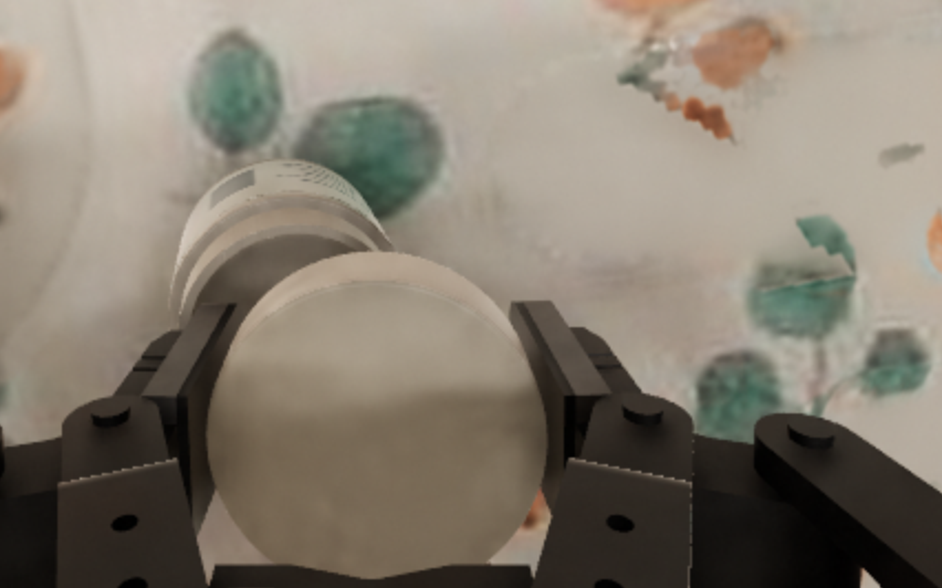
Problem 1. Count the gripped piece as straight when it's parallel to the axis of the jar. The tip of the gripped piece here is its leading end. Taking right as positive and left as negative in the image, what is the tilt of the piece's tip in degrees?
10°
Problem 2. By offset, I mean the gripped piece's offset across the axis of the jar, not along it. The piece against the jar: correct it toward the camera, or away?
toward the camera
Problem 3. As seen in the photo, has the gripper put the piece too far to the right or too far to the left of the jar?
It has put it too far to the right.
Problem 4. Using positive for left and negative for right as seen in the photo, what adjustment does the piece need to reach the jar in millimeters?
+10.8 mm
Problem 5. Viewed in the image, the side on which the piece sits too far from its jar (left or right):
Right
